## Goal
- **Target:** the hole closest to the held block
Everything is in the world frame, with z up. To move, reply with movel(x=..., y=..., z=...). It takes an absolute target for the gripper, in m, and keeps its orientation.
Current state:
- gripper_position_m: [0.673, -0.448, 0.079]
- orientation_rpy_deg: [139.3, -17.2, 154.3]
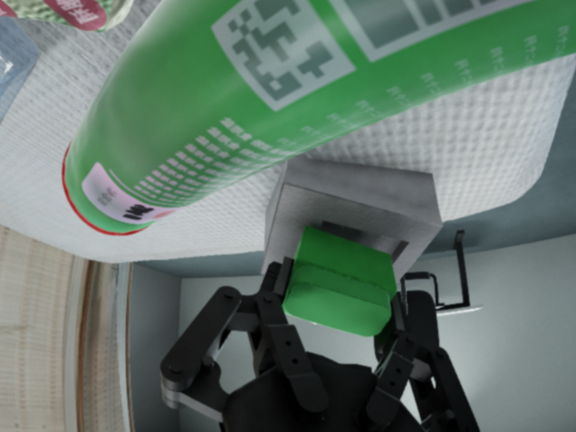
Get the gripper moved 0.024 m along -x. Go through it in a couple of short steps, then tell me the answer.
Now at [0.673, -0.448, 0.079]
Move by [-0.024, 0.000, 0.000]
x: 0.673 - 0.024 = 0.649
y: -0.448 + 0.000 = -0.448
z: 0.079 + 0.000 = 0.079
So: movel(x=0.649, y=-0.448, z=0.079)
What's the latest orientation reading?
[139.3, -17.2, 154.3]
